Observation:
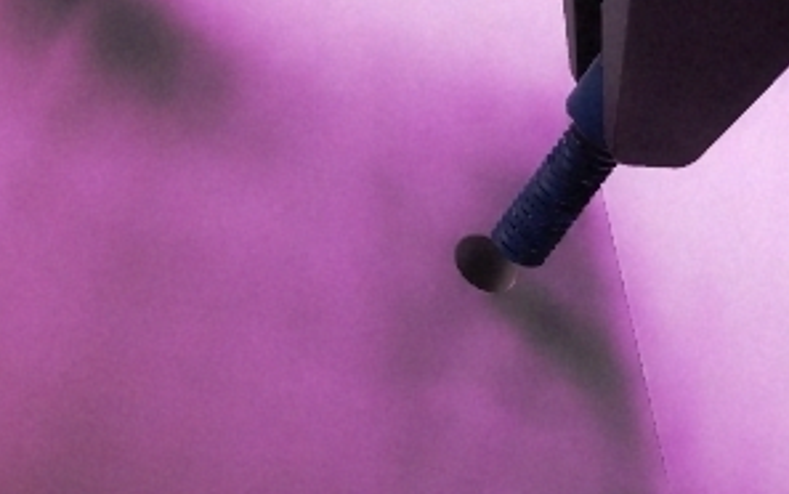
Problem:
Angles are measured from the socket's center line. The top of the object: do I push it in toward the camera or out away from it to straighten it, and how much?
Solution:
In toward the camera, 13 degrees
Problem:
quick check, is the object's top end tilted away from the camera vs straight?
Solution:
yes
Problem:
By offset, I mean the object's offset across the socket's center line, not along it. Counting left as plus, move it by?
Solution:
1.7 mm
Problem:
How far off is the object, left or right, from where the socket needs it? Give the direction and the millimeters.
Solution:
1.7 mm right
